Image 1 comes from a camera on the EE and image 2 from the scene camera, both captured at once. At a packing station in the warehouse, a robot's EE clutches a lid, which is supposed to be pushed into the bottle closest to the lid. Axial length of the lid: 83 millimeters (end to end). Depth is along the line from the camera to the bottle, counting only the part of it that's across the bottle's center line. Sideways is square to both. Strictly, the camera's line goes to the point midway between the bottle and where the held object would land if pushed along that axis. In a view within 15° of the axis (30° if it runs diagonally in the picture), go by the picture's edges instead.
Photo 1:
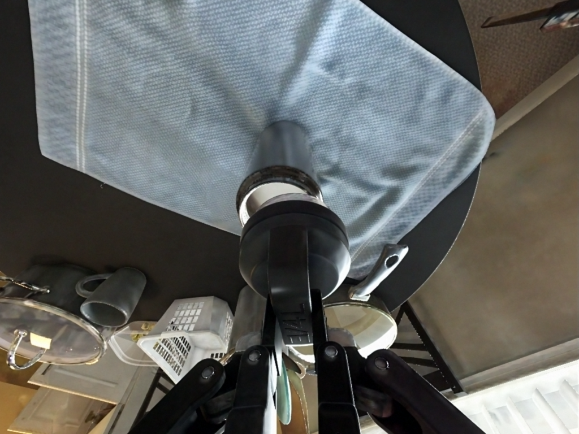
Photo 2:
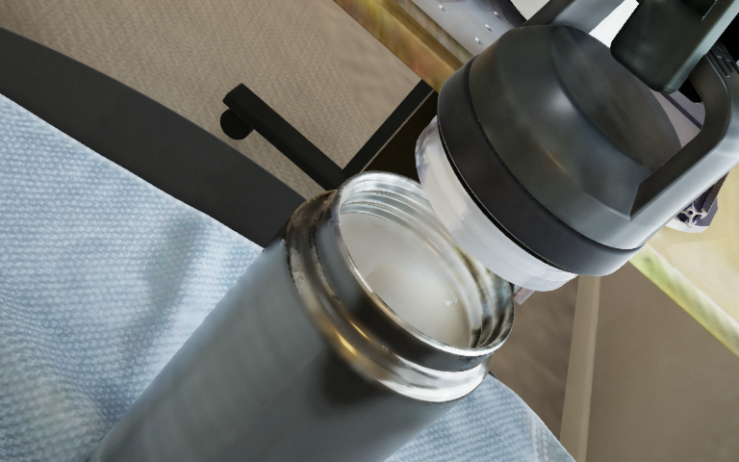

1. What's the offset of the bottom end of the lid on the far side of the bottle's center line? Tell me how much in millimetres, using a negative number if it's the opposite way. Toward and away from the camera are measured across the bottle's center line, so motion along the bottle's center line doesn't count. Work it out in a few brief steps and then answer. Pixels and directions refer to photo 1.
Photo 1: leading end at (293, 228), bottle at (279, 218)
Photo 2: leading end at (497, 202), bottle at (429, 256)
Let g be the gap along the axis, d the offset away from photo 1's camera, and s the offset to the right in photo 1
s ≈ 12.8 mm
In photo 1 it looks 7.8 mm out along the axis: 0.56 g + 0.83 d - 0.04 s = 7.8
In photo 2 it looks 28.0 mm out along the axis: 0.84 g - 0.33 d + 0.43 s = 28.0
Solving: g = 24.3 mm, d = -6.4 mm
Answer: -6.4

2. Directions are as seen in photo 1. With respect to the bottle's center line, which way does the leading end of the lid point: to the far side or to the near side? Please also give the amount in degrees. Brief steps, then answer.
If it were straight, the lid would be seen about 37° from end-on
It's seen about 40° from end-on
Its rear end leans 40 - 37 = 3° to the far side, so its leading end points to the near side
Answer: 3° to the near side
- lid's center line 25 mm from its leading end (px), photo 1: (294, 250)
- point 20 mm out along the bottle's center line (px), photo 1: (278, 231)
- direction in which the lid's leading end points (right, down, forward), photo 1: [0.00, -0.60, 0.80]
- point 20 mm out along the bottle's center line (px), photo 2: (467, 219)
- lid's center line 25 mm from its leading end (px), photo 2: (551, 156)
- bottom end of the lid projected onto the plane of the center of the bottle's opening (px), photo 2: (450, 246)
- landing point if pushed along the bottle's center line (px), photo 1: (293, 212)

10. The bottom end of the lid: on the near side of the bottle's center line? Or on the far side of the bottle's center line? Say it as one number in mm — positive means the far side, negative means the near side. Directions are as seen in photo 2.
14.0

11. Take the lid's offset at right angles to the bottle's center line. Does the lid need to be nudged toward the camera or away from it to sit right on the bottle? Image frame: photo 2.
Toward it
